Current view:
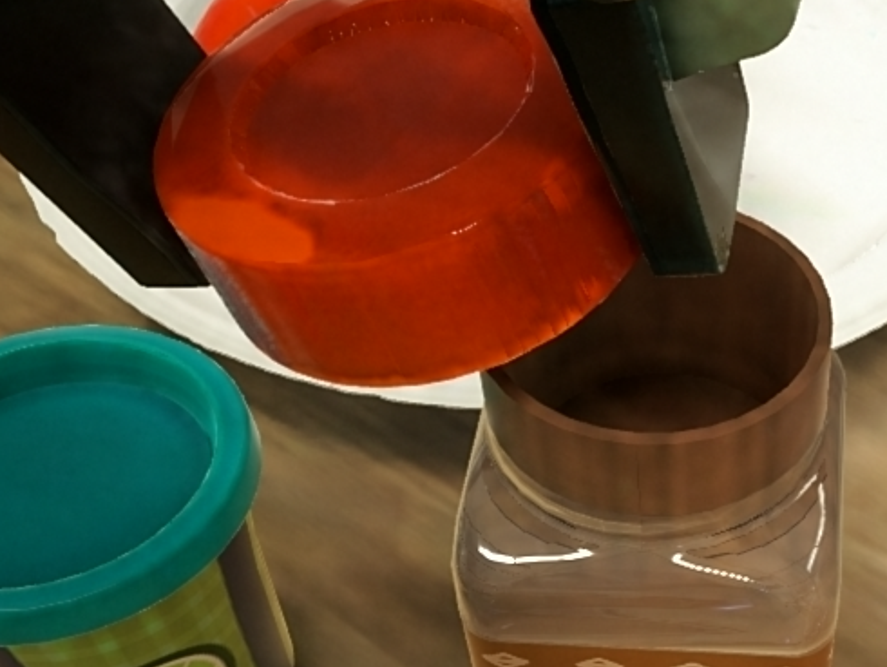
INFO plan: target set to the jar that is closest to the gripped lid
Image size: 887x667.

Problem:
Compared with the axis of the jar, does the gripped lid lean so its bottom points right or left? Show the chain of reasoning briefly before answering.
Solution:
Bottom at (446, 217)
10 mm back along its center line: (405, 139)
If it were straight, that would be at (430, 134)
The difference has a component of 25.4 px left
At about 11.17 px/mm, that's 25.4 / 11.17 = 2.3 mm
Its top leans asin(2.3 / 10) = 13° that way, so its bottom points right
=> right
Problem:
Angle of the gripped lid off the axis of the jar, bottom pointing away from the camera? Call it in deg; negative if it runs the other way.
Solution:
1
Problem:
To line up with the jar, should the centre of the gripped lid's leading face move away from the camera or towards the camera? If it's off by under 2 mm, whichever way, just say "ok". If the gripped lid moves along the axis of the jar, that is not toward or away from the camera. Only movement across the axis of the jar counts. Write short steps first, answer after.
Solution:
Bottom at (446, 217), jar at (656, 311)
Gap along the axis ≈ 8.5 mm
Pushed straight on, it lands at (458, 281)
Its miss has a component of 45.2 px away from the camera
Scale that way ≈ 6.64 px/mm
Offset = 45.2 / 6.64 = 6.8 mm
=> towards
